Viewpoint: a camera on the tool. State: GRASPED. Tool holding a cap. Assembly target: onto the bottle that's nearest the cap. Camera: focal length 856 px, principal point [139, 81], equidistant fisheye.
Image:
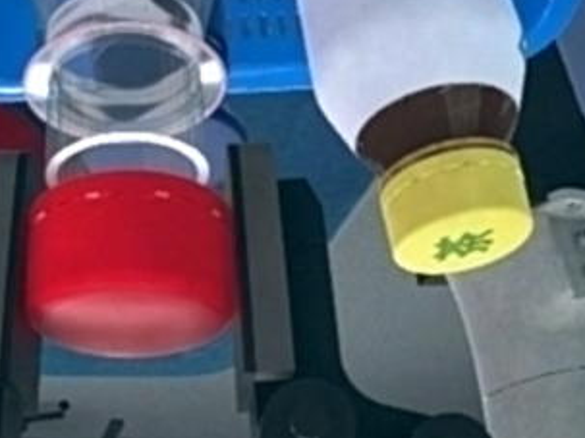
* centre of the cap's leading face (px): [130, 222]
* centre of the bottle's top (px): [127, 177]
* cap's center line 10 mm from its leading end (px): [130, 282]
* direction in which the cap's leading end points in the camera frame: [-0.01, -0.79, 0.62]
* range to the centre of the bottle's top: 13.0 cm
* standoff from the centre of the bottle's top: 6 mm
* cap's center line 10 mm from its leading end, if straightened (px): [131, 283]
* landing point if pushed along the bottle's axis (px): [129, 187]

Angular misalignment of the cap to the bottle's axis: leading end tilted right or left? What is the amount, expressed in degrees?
1 degree right

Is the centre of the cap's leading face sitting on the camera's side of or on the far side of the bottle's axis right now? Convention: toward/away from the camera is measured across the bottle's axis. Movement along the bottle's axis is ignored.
far side

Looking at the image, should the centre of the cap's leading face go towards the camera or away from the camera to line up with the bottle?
towards

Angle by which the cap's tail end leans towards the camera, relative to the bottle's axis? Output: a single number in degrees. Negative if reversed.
2
